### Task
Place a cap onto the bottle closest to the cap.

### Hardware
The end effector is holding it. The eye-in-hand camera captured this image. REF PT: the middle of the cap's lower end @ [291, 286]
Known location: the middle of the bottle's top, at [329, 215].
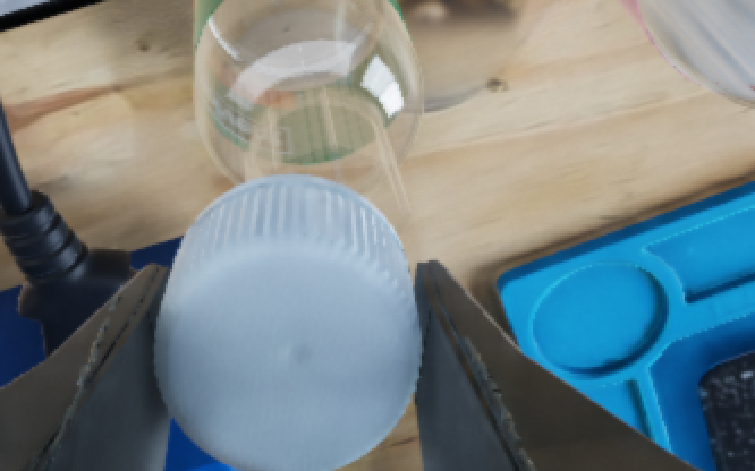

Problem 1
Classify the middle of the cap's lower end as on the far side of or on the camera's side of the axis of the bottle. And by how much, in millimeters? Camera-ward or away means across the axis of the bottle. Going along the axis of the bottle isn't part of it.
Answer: 10 mm to the camera's side
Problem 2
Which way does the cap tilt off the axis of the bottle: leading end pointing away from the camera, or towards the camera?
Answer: away
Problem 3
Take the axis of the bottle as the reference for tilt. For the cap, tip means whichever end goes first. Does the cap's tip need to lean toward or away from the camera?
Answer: It needs to lean toward the camera.
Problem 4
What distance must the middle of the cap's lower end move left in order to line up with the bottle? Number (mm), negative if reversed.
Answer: -7
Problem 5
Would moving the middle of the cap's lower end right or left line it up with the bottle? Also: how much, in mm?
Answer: 7 mm right
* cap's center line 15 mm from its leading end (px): [289, 333]
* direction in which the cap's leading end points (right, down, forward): [-0.04, -0.27, 0.96]
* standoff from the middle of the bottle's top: 30 mm
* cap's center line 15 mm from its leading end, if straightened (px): [300, 359]
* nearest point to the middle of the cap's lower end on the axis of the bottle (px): [352, 334]
